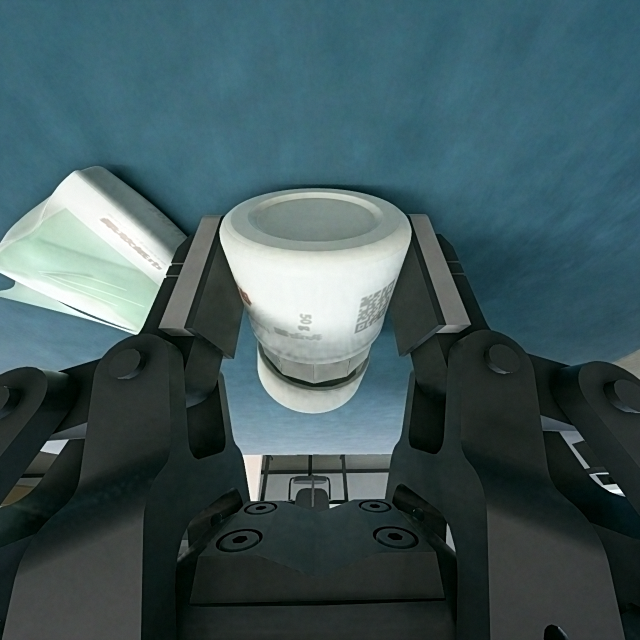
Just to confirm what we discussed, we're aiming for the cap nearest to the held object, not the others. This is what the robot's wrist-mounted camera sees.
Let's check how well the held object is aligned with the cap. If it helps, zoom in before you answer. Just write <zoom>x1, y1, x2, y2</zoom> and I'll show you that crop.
<zoom>150, 170, 440, 460</zoom>
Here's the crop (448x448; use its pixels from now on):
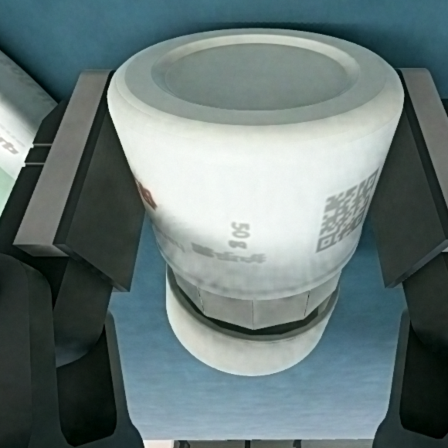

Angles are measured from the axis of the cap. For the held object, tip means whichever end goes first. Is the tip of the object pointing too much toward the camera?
No

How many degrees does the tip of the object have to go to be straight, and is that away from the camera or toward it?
5.4°, toward the camera

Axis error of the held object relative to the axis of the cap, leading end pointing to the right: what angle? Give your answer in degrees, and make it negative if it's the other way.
8.1

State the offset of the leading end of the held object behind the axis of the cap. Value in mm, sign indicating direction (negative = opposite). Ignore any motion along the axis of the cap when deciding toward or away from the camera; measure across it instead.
-2.0

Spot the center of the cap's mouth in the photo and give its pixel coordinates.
(256,262)

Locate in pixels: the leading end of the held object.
(258,251)

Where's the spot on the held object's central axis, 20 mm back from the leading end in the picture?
(257,197)

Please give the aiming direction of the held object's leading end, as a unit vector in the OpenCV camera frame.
[0.00, 0.68, 0.73]

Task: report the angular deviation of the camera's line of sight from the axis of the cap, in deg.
42.3

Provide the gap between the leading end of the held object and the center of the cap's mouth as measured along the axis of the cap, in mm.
6.7

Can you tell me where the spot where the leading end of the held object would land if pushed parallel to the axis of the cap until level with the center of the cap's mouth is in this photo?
(254,266)

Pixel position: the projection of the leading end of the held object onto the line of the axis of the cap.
(259,246)
